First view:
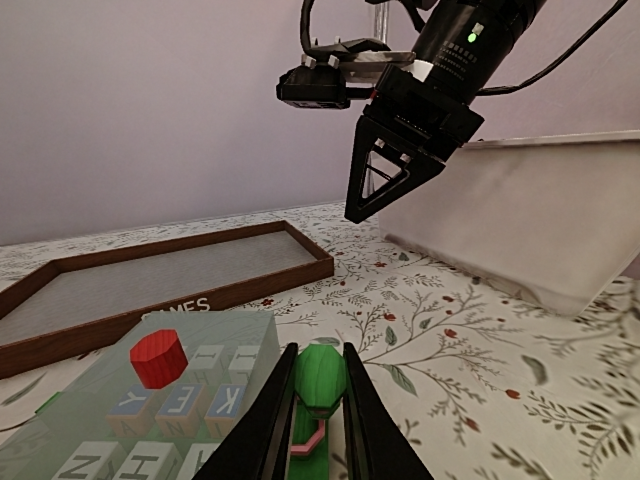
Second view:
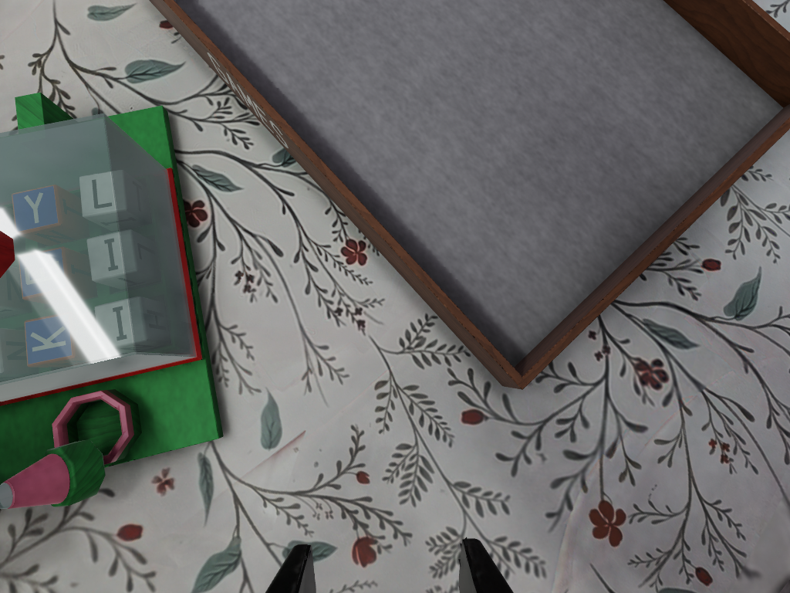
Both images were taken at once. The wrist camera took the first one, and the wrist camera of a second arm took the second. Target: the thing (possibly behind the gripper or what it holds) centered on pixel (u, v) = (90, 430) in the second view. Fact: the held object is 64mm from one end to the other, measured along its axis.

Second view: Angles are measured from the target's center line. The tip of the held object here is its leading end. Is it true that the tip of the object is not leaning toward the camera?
No
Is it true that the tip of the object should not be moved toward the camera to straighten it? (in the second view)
Yes
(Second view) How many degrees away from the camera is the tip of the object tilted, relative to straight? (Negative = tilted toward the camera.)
-25°
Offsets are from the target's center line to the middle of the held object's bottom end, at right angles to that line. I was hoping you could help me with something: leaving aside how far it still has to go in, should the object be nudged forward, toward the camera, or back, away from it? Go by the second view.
back
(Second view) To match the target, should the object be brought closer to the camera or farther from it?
Farther
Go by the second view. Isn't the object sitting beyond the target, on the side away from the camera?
No
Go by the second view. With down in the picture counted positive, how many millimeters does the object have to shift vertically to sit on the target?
-15 mm
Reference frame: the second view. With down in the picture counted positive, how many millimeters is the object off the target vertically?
15 mm
